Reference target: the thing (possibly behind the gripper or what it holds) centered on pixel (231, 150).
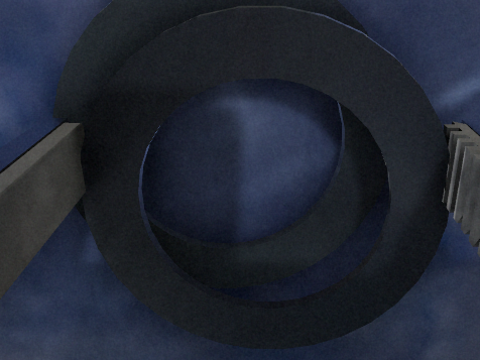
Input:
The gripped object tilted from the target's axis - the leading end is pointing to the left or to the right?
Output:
Right
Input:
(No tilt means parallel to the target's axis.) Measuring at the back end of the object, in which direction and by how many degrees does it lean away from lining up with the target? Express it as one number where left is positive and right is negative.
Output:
+9.0°
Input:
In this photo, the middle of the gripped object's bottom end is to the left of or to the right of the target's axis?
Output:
Right
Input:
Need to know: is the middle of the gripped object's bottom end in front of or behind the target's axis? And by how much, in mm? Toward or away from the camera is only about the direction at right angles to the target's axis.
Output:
6.1 mm behind
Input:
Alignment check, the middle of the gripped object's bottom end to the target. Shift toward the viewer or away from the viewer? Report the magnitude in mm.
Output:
6.1 mm toward
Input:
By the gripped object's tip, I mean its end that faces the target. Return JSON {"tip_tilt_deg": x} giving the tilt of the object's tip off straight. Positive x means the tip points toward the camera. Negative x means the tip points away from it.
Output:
{"tip_tilt_deg": -3.2}
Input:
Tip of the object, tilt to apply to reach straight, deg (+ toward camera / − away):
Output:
3.2°
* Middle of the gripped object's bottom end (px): (264,200)
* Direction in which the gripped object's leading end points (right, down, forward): [0.04, -0.49, 0.87]
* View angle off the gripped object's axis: 25.1 deg
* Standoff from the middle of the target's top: 11.4 mm
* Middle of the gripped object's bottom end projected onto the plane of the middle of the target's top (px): (258,174)
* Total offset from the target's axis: 7.4 mm
